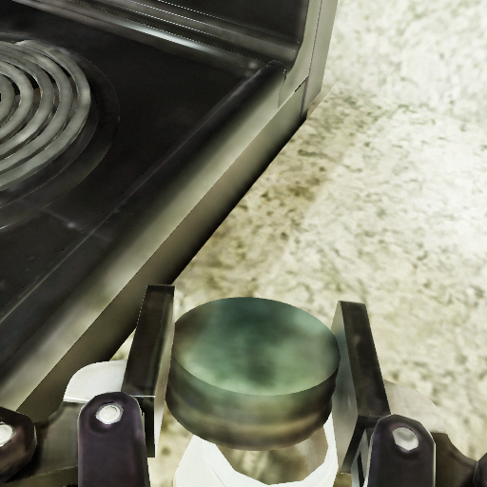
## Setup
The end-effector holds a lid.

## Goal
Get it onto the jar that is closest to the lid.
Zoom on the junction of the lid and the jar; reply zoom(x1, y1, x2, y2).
zoom(110, 197, 400, 487)
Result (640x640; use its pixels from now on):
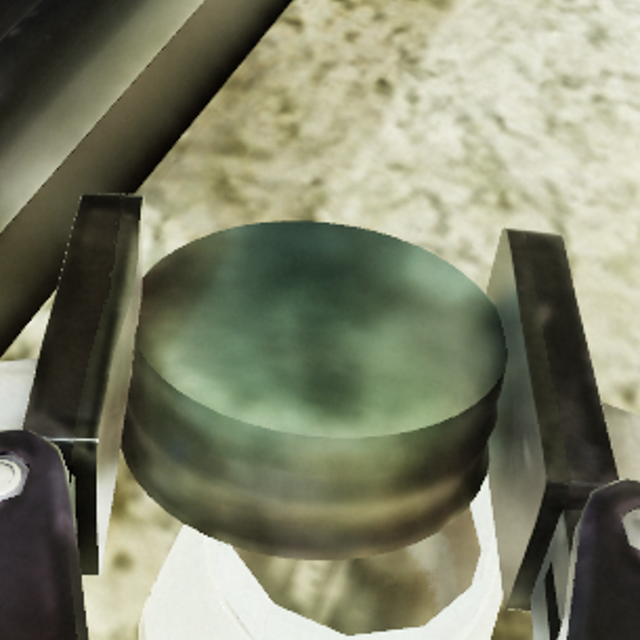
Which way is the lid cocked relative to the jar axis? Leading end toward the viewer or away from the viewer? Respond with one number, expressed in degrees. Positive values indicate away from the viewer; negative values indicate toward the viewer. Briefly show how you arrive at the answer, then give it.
If it were straight, the lid would be seen about 28° from end-on
It's seen about 53° from end-on
Its back end leans 53 - 28 = 25° away from the viewer, so its leading end points toward the viewer
So: -25
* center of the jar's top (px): [358, 491]
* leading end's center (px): [304, 423]
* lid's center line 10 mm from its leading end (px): [313, 352]
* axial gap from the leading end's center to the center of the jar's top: 16.8 mm
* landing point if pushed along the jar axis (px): [295, 485]
